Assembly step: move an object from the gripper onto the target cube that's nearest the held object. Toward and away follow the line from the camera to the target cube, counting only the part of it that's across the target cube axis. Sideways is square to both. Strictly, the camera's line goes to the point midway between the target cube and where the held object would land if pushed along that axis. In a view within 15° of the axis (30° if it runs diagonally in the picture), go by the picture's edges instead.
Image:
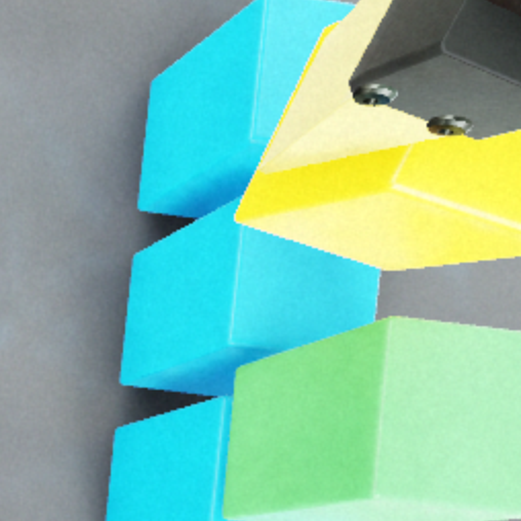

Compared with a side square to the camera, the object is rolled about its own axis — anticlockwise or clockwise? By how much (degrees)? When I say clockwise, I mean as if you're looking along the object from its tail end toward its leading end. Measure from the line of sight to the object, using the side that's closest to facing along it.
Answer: clockwise, 30°
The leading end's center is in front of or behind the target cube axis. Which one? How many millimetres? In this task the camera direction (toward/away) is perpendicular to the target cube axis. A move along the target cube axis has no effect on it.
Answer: in front, 11.9 mm
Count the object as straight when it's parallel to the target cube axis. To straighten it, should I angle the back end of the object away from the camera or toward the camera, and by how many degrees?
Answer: Away from the camera, 11 degrees
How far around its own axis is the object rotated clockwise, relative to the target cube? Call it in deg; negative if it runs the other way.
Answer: +10
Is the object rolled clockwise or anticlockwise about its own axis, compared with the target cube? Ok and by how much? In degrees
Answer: clockwise, 10°
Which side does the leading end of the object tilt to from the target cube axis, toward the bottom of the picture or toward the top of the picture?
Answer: up
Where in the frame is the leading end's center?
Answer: (356, 153)
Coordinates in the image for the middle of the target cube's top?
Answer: (310, 277)
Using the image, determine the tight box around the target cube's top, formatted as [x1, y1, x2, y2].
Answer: [228, 189, 391, 363]
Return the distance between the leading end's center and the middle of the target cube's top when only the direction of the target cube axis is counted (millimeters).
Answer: 25.6 mm
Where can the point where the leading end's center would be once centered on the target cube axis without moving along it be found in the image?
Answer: (455, 217)
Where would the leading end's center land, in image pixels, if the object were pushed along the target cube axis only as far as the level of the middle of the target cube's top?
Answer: (224, 222)
